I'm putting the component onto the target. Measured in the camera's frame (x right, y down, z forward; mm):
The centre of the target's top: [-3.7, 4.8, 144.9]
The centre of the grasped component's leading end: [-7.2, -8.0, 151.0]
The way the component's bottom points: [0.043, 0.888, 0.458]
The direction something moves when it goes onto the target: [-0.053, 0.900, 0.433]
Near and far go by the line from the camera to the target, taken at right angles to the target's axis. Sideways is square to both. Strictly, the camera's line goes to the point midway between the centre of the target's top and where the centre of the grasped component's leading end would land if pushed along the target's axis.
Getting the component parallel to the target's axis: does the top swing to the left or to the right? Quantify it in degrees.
6 degrees right
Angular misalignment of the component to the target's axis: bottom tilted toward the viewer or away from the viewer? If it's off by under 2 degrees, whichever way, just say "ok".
ok
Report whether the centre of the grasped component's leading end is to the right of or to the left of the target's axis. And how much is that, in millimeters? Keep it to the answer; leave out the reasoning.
4 mm left
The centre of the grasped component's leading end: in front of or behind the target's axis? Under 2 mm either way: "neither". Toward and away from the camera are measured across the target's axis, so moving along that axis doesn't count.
behind
